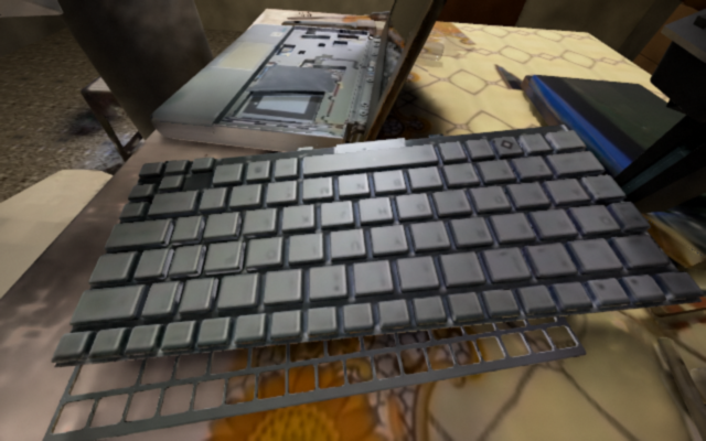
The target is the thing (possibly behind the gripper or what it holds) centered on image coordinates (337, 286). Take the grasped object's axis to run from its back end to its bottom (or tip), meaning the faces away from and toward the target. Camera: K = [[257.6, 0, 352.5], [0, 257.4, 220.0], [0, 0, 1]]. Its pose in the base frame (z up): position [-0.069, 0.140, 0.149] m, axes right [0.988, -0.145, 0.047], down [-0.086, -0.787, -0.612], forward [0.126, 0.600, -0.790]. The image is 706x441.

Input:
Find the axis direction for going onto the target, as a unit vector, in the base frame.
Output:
[0.00, 0.00, -1.00]
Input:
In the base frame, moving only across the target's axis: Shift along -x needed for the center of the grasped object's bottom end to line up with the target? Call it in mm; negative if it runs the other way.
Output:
15.6
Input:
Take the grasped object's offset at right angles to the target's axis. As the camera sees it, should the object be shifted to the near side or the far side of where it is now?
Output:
the near side
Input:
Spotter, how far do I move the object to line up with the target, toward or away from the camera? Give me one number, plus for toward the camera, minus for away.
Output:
+17.4 mm
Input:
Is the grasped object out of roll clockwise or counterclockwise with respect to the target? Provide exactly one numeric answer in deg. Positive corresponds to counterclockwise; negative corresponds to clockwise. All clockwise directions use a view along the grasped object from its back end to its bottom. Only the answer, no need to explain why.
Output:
-3
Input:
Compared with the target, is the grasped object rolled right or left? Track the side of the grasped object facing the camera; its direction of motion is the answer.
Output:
left
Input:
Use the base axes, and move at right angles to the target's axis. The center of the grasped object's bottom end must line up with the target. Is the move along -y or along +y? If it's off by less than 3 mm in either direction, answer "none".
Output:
-y
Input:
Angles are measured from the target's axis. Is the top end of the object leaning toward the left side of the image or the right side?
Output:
Left side
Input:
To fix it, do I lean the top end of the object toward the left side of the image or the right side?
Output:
Right side
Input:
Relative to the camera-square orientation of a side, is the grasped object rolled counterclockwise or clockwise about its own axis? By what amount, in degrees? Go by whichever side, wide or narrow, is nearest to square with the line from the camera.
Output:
5° counterclockwise
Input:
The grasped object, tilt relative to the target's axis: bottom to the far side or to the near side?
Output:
far side
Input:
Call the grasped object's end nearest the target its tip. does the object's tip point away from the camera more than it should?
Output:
yes
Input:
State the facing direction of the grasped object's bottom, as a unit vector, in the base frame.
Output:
[0.11, 0.10, -0.99]
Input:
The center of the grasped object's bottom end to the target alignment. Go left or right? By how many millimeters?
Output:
12.4 mm left
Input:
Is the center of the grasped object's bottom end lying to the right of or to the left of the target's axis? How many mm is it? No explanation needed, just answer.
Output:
12.4 mm right
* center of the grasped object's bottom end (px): [364, 218]
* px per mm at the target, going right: 1.7
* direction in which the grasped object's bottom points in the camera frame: [0.05, 0.52, 0.85]
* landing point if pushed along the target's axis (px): [358, 262]
